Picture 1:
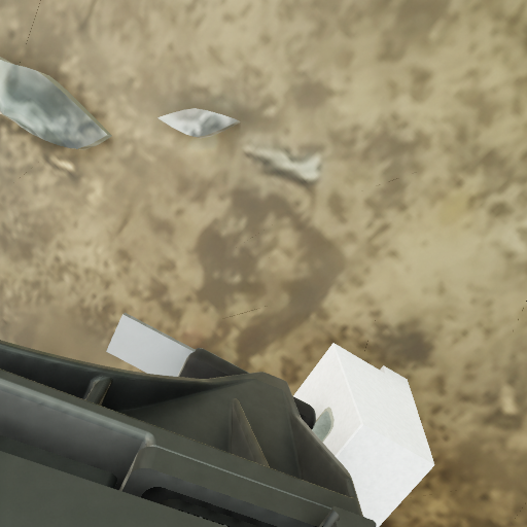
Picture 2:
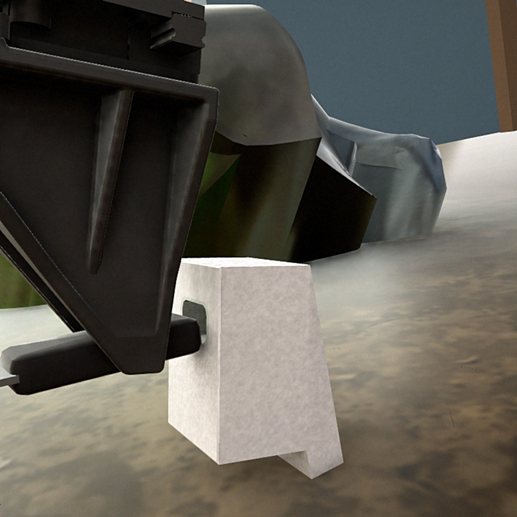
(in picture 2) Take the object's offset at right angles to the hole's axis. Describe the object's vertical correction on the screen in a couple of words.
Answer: Move it up

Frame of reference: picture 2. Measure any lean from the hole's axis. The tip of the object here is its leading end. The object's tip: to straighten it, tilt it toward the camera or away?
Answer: Toward, by 4°.

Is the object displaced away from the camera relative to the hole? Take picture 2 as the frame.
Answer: No

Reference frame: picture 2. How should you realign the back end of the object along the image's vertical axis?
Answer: Tilt it up

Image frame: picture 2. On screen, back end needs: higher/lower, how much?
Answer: Higher, 8°
